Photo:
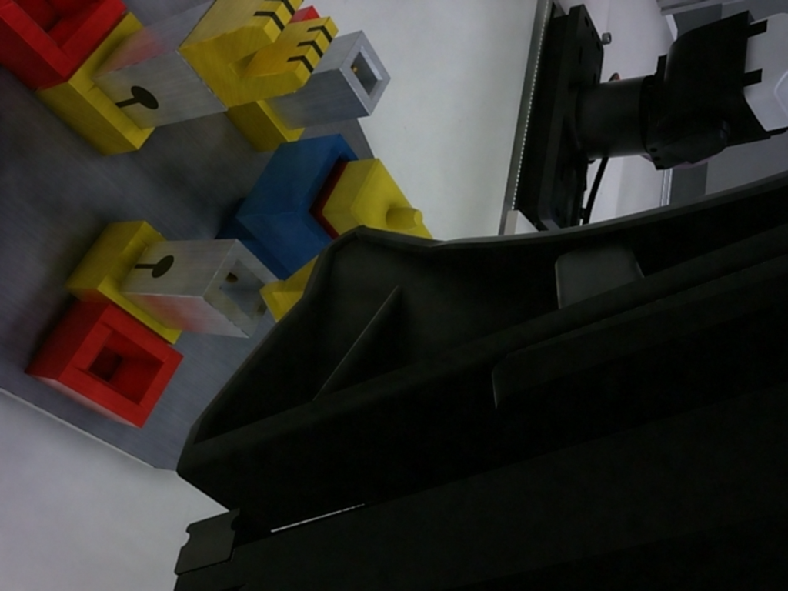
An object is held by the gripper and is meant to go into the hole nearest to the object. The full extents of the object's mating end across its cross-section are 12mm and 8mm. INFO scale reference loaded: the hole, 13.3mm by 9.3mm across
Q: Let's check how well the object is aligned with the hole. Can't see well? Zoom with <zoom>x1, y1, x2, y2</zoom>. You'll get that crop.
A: <zoom>200, 240, 330, 370</zoom>
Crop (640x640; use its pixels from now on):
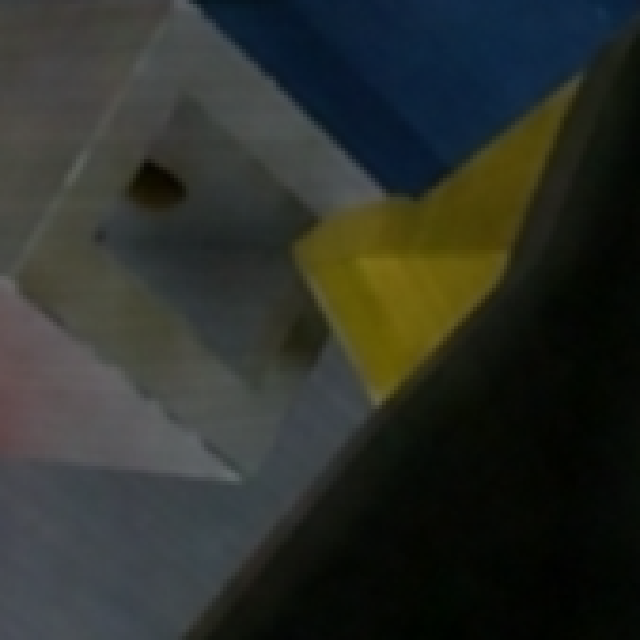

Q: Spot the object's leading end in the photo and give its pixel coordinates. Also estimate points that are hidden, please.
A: (355, 310)

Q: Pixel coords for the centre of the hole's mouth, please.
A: (218, 241)

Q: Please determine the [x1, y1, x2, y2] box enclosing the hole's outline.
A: [96, 99, 331, 380]

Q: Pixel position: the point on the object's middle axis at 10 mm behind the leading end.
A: (455, 314)

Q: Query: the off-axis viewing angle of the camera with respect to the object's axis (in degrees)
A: 36 deg

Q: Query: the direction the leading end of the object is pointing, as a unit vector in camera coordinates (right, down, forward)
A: [-0.73, -0.01, 0.68]

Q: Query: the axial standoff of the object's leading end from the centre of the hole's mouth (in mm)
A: 3.3 mm

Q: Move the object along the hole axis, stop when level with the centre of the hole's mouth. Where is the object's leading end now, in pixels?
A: (319, 308)

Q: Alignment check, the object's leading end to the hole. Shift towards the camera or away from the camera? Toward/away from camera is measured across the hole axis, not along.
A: Towards

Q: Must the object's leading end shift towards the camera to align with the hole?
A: Yes

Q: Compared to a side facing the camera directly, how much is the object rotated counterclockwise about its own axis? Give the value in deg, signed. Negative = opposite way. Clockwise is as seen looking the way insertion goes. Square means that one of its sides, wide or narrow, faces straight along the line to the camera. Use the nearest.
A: +36

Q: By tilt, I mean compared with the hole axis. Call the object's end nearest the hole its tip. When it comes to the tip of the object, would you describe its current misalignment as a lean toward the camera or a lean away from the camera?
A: Away

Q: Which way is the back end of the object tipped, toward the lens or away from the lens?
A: Toward the lens

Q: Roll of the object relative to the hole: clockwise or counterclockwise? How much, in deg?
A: Clockwise, 21 deg
